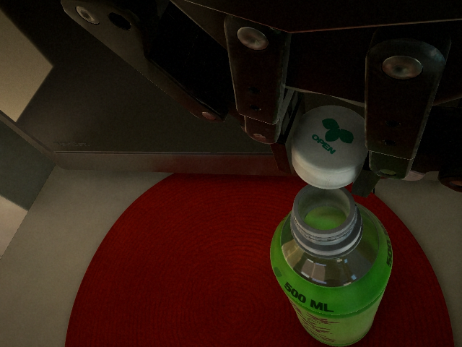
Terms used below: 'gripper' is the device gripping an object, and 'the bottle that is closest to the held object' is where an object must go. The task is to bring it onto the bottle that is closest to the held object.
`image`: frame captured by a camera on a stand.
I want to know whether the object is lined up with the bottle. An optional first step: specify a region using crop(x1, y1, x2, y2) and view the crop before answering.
crop(250, 110, 420, 280)
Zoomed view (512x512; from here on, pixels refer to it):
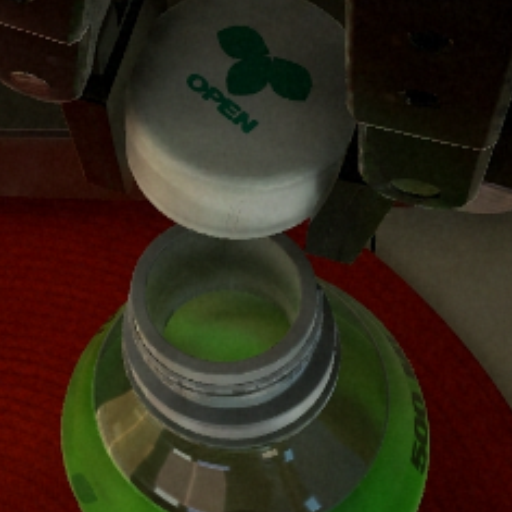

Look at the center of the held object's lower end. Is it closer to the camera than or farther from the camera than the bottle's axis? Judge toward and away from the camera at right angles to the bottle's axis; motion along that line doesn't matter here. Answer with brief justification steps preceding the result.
Lower end at (233, 142), bottle at (221, 290)
Gap along the axis ≈ 9.8 mm
Pushed straight on, it lands at (235, 180)
Its miss has a component of 108.7 px farther from the camera
Scale that way ≈ 6.12 px/mm
Offset = 108.7 / 6.12 = 17.8 mm
So: farther

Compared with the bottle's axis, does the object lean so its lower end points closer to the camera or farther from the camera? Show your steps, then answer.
Lower end at (233, 142)
10 mm back along its center line: (239, 108)
If it were straight, that would be at (230, 99)
The difference has a component of 8.3 px closer to the camera
At about 6.18 px/mm, that's 8.3 / 6.18 = 1.3 mm
Its top leans asin(1.3 / 10) = 7° that way, so its lower end points farther from the camera
So: farther

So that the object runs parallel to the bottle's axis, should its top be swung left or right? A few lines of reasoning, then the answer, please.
Lower end at (233, 142)
10 mm back along its center line: (239, 108)
If it were straight, that would be at (230, 99)
The difference has a component of 8.4 px right
At about 7.92 px/mm, that's 8.4 / 7.92 = 1.1 mm
Its top leans asin(1.1 / 10) = 6° that way, so its lower end points left
So: left

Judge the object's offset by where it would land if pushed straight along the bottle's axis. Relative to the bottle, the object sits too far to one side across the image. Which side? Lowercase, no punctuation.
right

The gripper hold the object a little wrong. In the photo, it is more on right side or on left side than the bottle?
Right side
